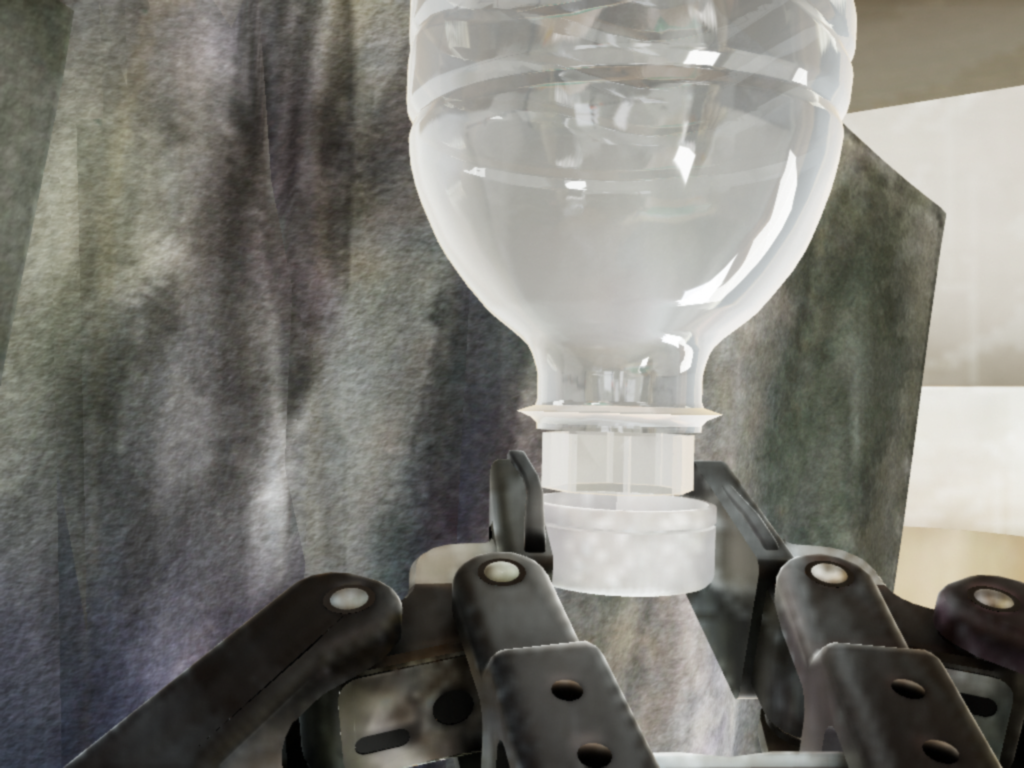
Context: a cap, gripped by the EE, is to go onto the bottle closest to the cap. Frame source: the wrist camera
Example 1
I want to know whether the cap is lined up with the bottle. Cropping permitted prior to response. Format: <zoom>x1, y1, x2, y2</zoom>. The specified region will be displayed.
<zoom>430, 340, 750, 660</zoom>
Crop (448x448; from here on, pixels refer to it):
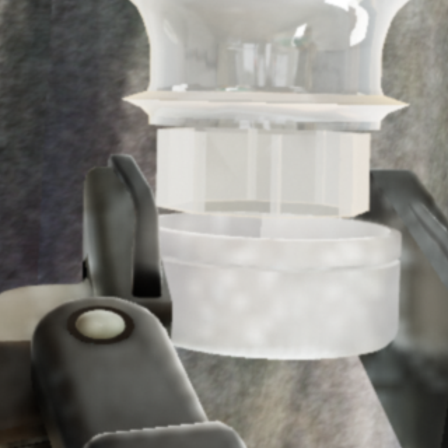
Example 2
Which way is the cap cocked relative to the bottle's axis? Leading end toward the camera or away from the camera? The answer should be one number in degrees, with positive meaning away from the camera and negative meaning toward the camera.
-1
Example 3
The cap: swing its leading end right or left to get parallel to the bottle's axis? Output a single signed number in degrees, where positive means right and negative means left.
0
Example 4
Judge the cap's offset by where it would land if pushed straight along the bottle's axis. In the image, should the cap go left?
Yes
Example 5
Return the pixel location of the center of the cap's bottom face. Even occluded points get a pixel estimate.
(268, 225)
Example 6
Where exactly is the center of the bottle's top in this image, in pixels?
(263, 208)
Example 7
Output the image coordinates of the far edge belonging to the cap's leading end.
(268, 212)
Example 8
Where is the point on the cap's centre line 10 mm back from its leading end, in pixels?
(266, 316)
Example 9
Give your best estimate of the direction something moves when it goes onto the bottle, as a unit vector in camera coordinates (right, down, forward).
[0.02, -1.00, 0.02]
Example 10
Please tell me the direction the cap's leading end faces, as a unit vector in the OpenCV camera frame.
[0.03, -1.00, 0.01]
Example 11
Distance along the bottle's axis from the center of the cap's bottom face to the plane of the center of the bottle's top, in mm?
2 mm
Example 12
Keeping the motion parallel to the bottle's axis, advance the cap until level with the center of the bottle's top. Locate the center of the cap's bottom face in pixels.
(269, 208)
